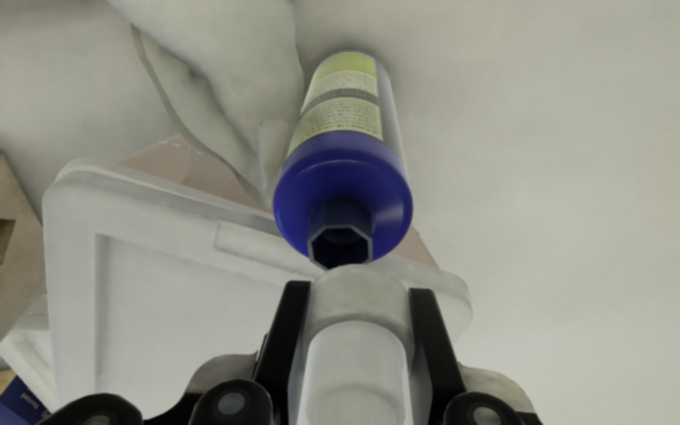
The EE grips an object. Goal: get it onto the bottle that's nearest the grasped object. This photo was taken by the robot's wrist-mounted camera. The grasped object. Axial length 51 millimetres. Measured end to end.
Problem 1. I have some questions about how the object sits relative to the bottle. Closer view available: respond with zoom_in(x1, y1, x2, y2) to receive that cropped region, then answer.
zoom_in(180, 95, 510, 425)
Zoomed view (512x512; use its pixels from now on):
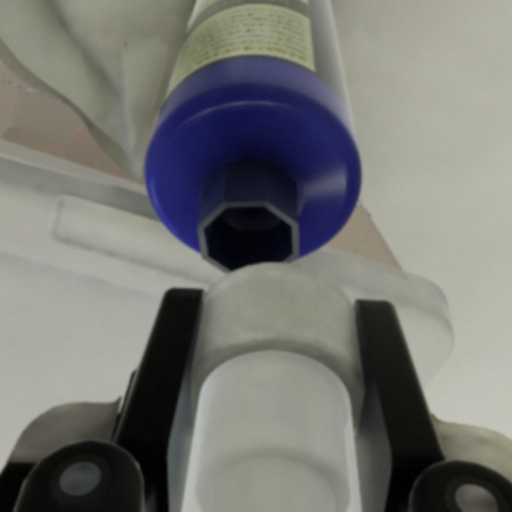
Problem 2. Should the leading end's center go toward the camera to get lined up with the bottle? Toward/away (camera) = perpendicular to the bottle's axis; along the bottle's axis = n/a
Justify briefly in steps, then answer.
Leading end at (276, 327), bottle at (248, 241)
Gap along the axis ≈ 24.5 mm
Pushed straight on, it lands at (276, 235)
Its miss has a component of 7.0 px toward the camera
Scale that way ≈ 3.72 px/mm
Offset = 7.0 / 3.72 = 1.9 mm
Answer: No
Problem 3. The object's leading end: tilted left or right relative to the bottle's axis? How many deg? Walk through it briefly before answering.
Leading end at (276, 327)
30 mm back along its center line: (272, 486)
If it were straight, that would be at (275, 503)
The difference has a component of 4.3 px left
At about 7.7 px/mm, that's 4.3 / 7.7 = 0.6 mm
Its rear end leans asin(0.6 / 30) = 1° that way, so its leading end points right
Answer: Right, 1°
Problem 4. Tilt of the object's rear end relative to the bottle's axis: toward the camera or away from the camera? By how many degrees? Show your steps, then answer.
Leading end at (276, 327)
30 mm back along its center line: (272, 486)
If it were straight, that would be at (275, 503)
The difference has a component of 15.1 px toward the camera
At about 4.02 px/mm, that's 15.1 / 4.02 = 3.8 mm
Its rear end leans asin(3.8 / 30) = 7° that way, so its leading end points away from the camera
Answer: Toward, 7°
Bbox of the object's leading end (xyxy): [195, 261, 357, 386]
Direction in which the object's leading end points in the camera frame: [0.06, -0.47, 0.88]
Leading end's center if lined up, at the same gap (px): (243, 334)
